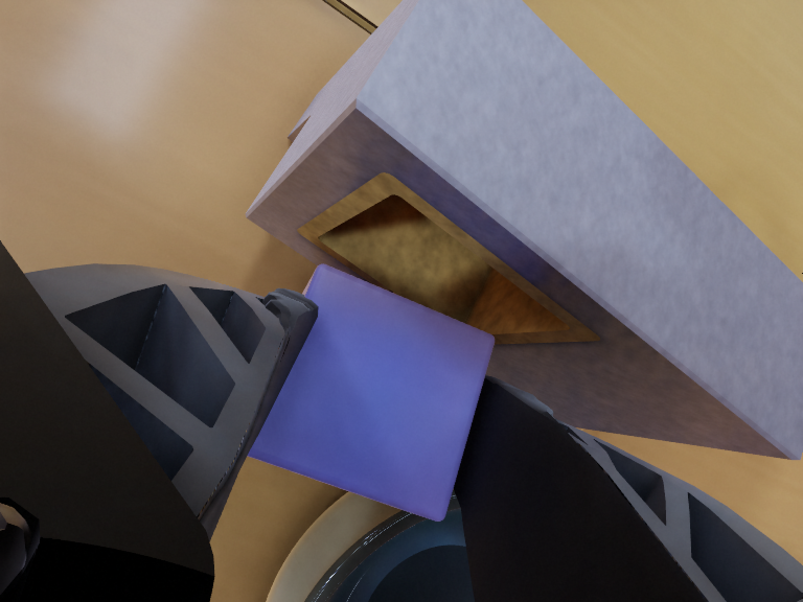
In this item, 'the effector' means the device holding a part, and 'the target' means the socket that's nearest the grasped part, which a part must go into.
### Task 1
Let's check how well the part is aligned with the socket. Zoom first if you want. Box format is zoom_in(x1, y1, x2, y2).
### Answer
zoom_in(210, 100, 680, 570)
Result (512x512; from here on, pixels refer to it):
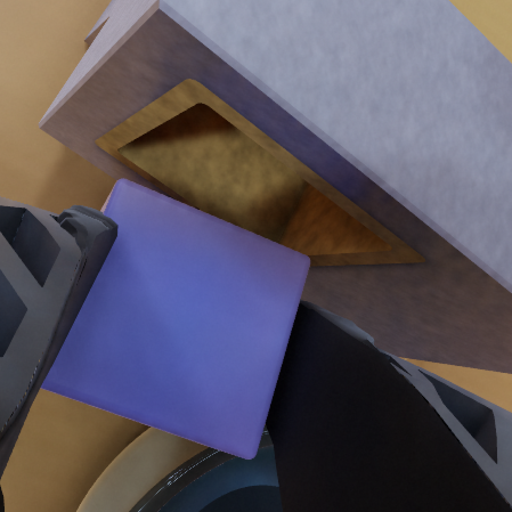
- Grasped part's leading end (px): (192, 237)
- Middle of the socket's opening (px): (243, 195)
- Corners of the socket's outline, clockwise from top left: (115, 150), (201, 100), (396, 250), (269, 257)
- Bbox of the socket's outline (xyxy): [115, 100, 396, 257]
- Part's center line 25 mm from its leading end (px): (137, 393)
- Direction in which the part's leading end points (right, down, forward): [0.31, -0.89, 0.32]
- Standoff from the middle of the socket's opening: 5 mm
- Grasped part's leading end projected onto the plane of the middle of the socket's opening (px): (206, 211)
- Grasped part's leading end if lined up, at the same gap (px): (227, 225)
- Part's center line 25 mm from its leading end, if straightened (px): (114, 383)
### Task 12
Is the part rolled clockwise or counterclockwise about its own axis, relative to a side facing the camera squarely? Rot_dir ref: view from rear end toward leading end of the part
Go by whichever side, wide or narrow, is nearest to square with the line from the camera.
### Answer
Clockwise
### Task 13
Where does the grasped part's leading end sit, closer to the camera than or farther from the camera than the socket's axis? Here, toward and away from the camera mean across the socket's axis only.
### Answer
Farther
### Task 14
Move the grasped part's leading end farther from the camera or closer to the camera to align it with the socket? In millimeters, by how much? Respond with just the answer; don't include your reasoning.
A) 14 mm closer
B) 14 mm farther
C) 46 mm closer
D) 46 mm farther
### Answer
A
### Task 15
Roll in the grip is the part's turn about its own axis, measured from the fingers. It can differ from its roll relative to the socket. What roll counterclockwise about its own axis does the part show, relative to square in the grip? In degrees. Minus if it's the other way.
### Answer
-1.3
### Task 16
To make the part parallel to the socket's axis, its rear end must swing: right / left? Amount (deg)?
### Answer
Left, 8.5 degrees
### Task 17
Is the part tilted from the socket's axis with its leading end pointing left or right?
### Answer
Left
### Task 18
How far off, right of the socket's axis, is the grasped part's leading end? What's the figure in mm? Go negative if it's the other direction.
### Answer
-4
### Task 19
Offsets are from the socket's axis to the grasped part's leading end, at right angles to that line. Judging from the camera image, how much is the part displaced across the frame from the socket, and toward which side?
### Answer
4 mm toward the left
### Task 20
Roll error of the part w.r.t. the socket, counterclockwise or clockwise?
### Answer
Counterclockwise
